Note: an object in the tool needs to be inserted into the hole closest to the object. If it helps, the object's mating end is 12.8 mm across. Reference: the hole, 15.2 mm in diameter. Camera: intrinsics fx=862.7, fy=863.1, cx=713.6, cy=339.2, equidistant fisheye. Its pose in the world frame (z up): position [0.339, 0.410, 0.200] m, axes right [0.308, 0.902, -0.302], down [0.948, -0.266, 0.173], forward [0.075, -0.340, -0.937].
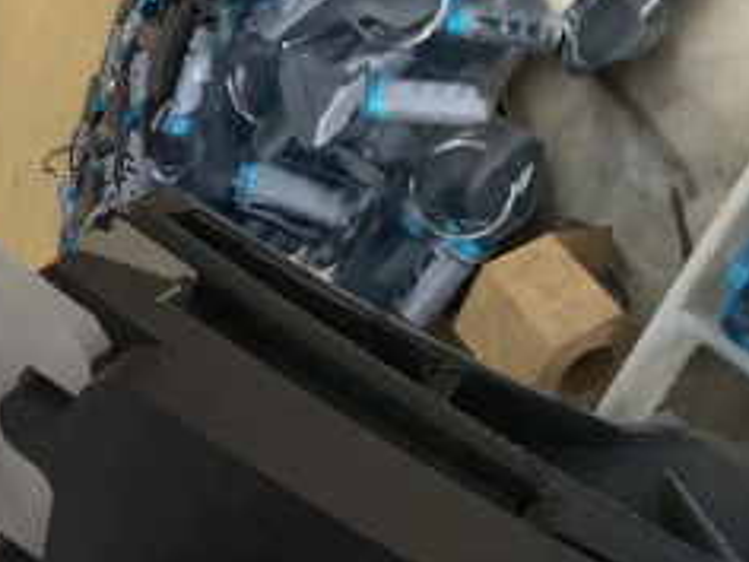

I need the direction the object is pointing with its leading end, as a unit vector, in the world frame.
[-0.81, -0.54, -0.24]
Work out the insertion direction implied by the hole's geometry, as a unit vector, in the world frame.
[-0.79, -0.54, -0.28]
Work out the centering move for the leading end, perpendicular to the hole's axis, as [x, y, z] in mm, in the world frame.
[1.7, -2.0, -0.8]
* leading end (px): (648, 429)
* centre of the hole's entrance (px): (585, 372)
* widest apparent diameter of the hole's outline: 71 px
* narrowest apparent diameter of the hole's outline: 32 px
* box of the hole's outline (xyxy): [556, 346, 613, 398]
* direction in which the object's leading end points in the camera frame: [-0.66, -0.67, 0.35]
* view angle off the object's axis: 71°
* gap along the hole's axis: 19.9 mm
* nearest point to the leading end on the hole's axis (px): (643, 438)
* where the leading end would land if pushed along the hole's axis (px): (589, 363)
